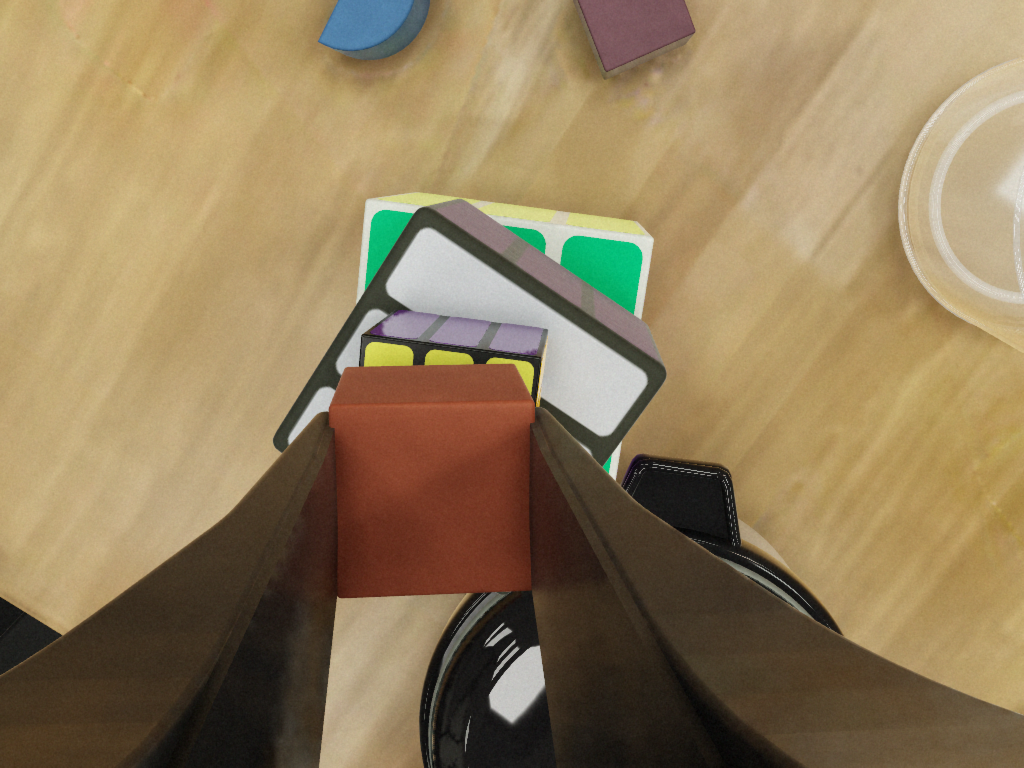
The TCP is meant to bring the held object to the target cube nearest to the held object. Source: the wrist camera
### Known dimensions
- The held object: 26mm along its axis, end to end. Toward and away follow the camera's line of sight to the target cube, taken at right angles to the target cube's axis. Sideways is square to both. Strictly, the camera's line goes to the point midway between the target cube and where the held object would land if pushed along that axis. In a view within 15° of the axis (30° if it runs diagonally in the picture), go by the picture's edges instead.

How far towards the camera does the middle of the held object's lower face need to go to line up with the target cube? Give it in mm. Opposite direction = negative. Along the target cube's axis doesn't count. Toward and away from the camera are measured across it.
0

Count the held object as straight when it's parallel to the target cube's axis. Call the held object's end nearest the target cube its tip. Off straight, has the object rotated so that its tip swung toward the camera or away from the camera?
Away from the camera

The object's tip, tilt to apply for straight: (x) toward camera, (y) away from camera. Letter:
x

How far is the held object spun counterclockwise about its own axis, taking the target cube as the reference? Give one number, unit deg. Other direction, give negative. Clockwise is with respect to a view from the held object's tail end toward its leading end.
7

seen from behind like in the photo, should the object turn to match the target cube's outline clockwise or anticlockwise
clockwise

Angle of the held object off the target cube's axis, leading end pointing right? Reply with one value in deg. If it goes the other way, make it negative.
-8

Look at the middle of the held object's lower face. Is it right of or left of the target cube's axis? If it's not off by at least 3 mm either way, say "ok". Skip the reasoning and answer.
ok
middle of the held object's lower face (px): (432, 447)
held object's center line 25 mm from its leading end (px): (434, 500)
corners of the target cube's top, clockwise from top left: (360, 333), (542, 357), (520, 530), (345, 506)
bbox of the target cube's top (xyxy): [345, 333, 542, 530]
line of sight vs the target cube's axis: 17°
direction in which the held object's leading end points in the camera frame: [-0.09, -0.21, 0.97]
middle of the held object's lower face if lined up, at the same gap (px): (435, 445)
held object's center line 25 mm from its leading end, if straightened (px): (402, 501)
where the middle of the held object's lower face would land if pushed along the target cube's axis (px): (439, 434)
